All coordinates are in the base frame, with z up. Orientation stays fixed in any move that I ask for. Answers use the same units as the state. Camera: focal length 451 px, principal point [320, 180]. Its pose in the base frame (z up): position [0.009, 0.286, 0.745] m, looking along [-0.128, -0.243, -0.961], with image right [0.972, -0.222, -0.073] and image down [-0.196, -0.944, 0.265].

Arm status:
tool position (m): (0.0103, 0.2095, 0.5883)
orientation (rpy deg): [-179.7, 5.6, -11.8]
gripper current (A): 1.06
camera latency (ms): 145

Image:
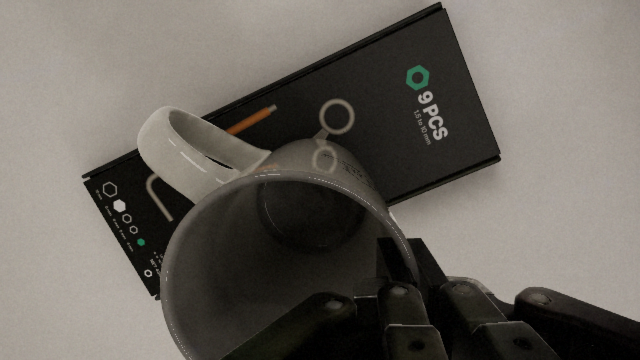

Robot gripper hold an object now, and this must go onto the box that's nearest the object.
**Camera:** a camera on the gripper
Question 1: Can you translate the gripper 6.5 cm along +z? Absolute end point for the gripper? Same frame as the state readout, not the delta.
(0.0103, 0.2095, 0.6533)
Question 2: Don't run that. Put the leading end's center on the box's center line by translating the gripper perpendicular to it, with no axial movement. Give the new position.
(-0.0054, 0.2276, 0.5883)
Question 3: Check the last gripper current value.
1.06 A
